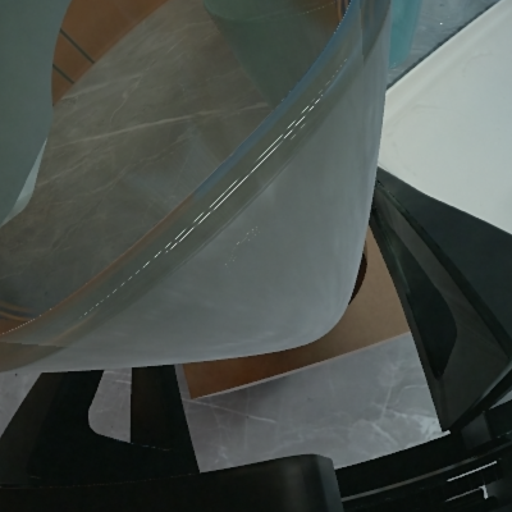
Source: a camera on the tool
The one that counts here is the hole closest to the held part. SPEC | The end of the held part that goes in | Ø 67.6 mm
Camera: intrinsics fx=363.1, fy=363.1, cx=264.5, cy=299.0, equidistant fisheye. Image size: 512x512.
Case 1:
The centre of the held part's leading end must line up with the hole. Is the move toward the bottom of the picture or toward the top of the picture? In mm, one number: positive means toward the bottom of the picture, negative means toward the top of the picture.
-13

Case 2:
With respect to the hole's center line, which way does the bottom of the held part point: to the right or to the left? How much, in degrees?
0 deg

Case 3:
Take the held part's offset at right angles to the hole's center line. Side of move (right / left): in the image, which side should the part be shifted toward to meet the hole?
Right

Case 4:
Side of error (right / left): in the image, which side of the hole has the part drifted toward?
Left

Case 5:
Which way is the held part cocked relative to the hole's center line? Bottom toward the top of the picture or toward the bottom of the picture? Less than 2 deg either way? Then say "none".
none
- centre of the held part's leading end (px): (287, 282)
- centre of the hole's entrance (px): (293, 256)
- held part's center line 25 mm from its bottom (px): (273, 267)
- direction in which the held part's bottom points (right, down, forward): [0.27, 0.19, 0.94]
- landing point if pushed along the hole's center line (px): (288, 283)
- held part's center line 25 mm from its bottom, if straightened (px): (272, 268)
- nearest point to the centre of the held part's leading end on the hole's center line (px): (292, 254)
